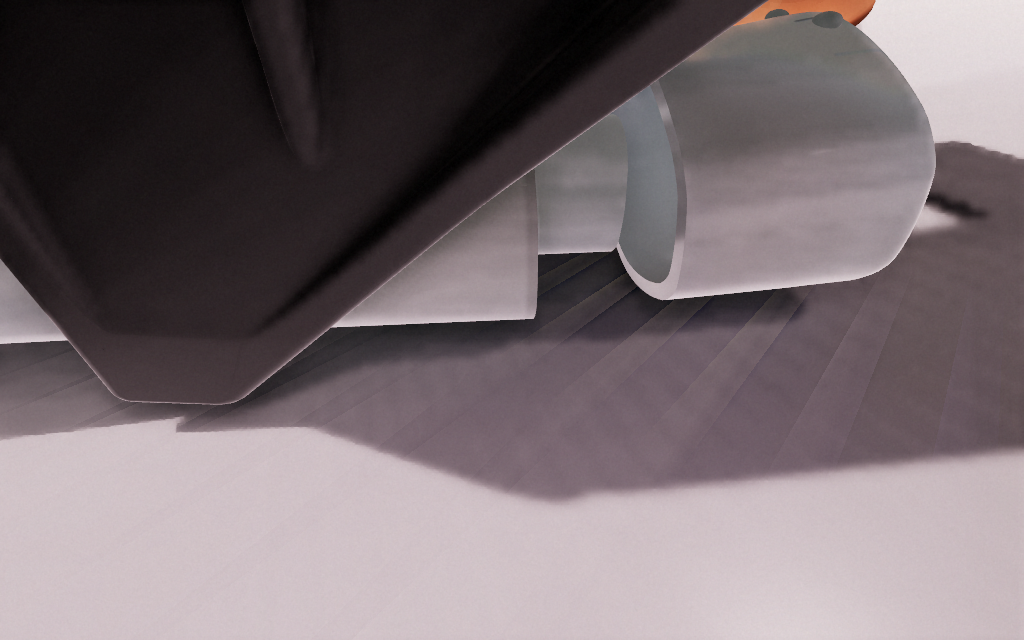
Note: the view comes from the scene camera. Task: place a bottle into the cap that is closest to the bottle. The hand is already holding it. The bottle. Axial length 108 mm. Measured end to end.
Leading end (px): [609, 185]
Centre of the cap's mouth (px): [627, 167]
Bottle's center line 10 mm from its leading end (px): [538, 188]
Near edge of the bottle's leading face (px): [630, 184]
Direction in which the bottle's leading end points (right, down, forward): [1.00, -0.05, 0.05]
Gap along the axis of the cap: 2.2 mm
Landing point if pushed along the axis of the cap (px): [625, 183]
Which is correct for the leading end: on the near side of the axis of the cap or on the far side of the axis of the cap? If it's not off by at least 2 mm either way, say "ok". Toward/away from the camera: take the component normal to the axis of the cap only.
ok
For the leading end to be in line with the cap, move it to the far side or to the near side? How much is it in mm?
1.3 mm to the near side
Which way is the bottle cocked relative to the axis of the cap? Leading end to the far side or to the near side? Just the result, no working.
Far side
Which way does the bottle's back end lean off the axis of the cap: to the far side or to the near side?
Near side
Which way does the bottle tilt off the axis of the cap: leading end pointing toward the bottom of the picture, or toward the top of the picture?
Down
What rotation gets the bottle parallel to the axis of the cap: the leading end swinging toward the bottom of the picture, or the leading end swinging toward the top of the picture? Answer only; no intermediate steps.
Up
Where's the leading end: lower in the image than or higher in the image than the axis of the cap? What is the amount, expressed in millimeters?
2.1 mm lower
